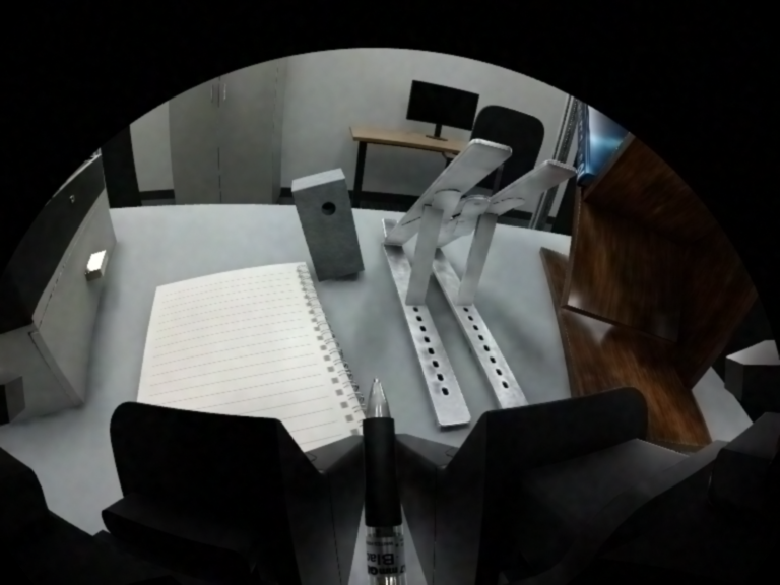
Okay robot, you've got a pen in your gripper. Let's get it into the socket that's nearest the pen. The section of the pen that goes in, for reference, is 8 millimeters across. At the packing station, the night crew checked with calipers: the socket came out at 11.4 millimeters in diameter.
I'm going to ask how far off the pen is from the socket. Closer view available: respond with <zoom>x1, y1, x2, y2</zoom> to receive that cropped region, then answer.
<zoom>140, 140, 460, 460</zoom>
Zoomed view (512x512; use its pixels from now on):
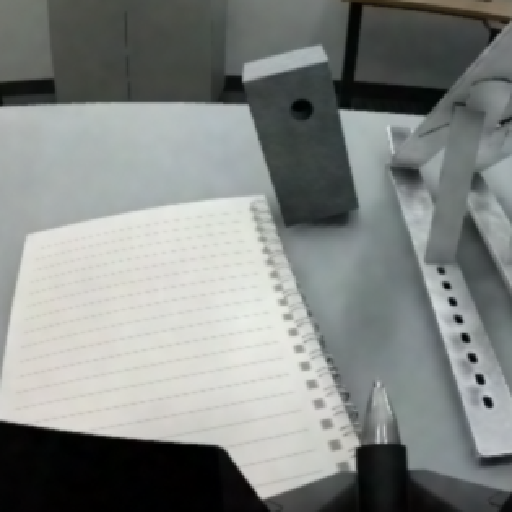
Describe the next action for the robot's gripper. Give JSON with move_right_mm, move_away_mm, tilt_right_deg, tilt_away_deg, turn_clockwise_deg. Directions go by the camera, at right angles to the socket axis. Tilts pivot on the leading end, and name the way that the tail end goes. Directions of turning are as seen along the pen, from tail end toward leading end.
{"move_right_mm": -2.8, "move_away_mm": -0.5, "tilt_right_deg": 12, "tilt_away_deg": -17, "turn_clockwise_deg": 0}
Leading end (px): x=377, y=377
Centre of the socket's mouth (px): x=301, y=110
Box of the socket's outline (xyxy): [289, 99, 313, 120]
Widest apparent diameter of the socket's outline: 23 px
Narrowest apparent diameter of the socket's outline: 21 px
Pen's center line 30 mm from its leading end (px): x=383, y=508
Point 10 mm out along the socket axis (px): x=303, y=117
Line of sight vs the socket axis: 22°
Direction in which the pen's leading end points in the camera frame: [-0.06, -0.82, 0.58]
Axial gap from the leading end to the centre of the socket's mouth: 164.1 mm
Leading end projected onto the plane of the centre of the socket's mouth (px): x=307, y=109
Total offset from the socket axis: 2.8 mm
